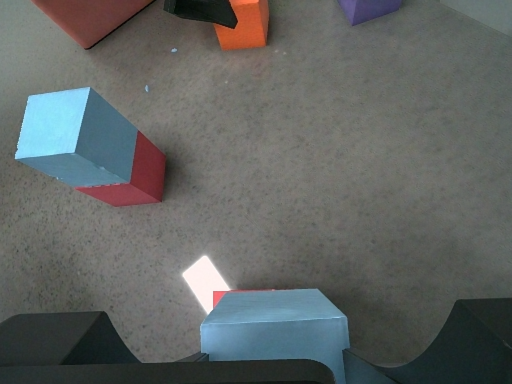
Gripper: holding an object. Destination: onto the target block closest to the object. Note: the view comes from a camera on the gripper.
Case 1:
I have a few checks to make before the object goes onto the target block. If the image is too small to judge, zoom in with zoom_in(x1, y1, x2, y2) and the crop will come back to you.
zoom_in(200, 154, 430, 384)
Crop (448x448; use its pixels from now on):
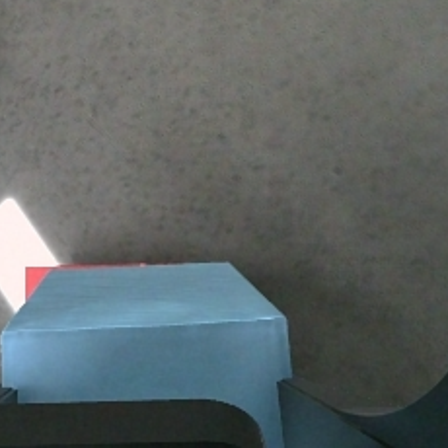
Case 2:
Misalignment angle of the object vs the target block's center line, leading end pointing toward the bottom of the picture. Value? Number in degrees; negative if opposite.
-11
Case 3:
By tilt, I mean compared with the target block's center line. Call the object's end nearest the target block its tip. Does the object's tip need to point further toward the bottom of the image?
Yes
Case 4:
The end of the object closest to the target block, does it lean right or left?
It leans left.
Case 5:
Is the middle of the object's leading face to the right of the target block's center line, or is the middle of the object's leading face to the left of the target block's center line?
right
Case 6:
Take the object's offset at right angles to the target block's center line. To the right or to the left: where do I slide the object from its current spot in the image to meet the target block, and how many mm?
To the left, 16 mm
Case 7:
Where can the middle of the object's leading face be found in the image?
(142, 361)
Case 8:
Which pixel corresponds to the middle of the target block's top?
(102, 354)
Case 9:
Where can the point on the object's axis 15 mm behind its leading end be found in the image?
(144, 380)
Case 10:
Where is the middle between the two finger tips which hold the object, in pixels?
(140, 377)
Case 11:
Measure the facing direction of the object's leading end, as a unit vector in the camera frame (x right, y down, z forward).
[0.03, 0.16, 0.99]
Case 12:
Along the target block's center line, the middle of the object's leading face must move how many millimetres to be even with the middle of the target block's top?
Can't tell exactly from nearly end-on: about 0 to 17 mm. A look from the side would help.
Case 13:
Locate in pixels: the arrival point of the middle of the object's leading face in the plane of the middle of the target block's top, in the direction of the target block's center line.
(147, 354)
